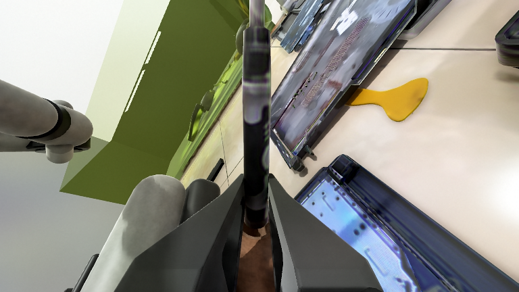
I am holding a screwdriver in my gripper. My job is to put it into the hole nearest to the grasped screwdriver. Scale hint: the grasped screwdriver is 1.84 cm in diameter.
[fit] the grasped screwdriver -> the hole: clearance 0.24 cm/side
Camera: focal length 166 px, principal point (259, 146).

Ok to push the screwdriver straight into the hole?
Not yet. Tilt the screwdriver's rear end 8° right and 9° farther from the camera, pivoting on its leading end. Move the screwdriver 3.8 mm farther from the camera. Then push it straight in.

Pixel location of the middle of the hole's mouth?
(254, 224)

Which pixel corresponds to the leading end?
(256, 219)

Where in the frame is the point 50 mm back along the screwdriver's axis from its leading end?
(256, 161)

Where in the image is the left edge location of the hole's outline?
(240, 221)

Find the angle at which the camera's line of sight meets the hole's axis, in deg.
48°

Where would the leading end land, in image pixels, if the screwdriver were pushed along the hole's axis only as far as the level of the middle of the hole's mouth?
(254, 228)

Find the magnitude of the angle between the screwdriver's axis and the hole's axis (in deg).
12°
